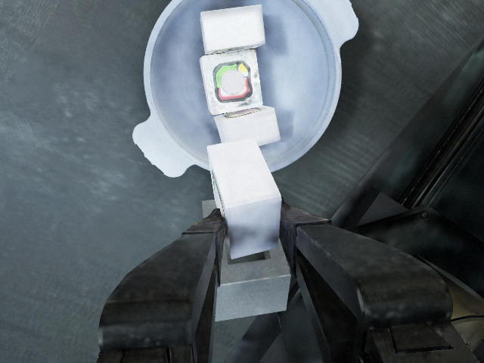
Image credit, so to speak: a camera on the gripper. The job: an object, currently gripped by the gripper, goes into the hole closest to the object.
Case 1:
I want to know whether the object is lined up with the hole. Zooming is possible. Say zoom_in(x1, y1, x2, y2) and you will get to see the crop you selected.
zoom_in(80, 93, 350, 363)
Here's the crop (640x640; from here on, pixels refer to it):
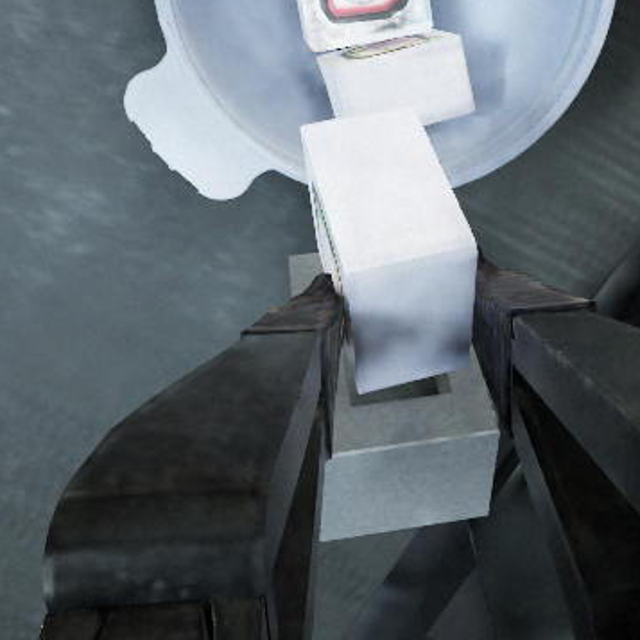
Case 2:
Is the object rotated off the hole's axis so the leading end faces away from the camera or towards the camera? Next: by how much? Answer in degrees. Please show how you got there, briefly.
If it were straight, the object would be seen about 40° from end-on
It's seen about 36° from end-on
Its back end leans 40 - 36 = 4° towards the camera, so its leading end points away from the camera
Answer: away, 4°
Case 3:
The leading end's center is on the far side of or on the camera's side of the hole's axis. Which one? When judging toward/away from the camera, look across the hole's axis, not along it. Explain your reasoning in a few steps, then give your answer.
Leading end at x=388, y=305, hole at x=388, y=330
Gap along the axis ≈ 32.6 mm
Pushed straight in, it lands at x=390, y=394
Its miss has a component of 64.0 px towards the camera
Scale that way ≈ 3.39 px/mm
Offset = 64.0 / 3.39 = 18.9 mm
Answer: camera's side
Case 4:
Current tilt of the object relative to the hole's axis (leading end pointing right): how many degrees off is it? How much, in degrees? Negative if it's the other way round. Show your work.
Leading end at x=388, y=305
30 mm back along its center line: x=383, y=206
If it were straight, that would be at x=385, y=199
The difference has a component of 2.9 px left
At about 5.53 px/mm, that's 2.9 / 5.53 = 0.5 mm
Its back end leans asin(0.5 / 30) = 1° that way, so its leading end points right
Answer: 1
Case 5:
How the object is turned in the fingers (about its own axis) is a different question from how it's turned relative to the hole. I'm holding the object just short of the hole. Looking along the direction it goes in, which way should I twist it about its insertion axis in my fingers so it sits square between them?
Clockwise
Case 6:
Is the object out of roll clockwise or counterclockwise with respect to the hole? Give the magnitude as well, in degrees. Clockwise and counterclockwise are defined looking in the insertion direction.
counterclockwise, 6°
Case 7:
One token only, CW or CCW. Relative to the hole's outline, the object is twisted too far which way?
CCW
